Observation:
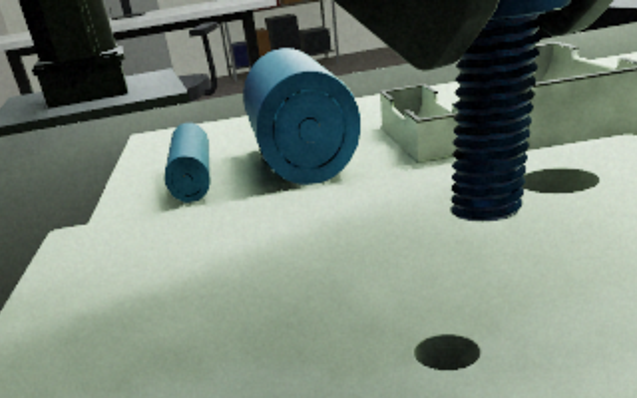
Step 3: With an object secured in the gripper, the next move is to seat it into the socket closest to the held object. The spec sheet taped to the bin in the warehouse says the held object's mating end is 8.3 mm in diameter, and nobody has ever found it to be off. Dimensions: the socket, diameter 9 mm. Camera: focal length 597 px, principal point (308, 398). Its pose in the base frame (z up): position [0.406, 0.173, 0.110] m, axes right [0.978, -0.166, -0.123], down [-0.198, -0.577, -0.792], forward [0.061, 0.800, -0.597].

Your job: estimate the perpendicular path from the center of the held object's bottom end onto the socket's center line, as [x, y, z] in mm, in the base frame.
[-4.0, 1.4, 0.0]
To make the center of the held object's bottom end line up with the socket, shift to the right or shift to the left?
left
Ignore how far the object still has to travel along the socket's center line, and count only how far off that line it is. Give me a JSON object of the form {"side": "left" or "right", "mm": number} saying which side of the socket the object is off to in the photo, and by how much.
{"side": "right", "mm": 4}
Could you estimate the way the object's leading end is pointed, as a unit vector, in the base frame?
[-0.02, 0.00, -1.00]
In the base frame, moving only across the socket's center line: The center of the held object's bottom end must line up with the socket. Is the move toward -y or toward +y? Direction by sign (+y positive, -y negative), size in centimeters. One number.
0.1
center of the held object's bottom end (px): (485, 210)
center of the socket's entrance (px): (446, 351)
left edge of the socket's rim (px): (414, 350)
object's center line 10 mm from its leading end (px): (492, 121)
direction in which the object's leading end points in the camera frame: [0.10, 0.80, 0.59]
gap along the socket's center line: 2.0 cm
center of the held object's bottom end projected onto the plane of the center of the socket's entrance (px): (477, 351)
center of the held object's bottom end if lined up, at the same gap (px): (449, 212)
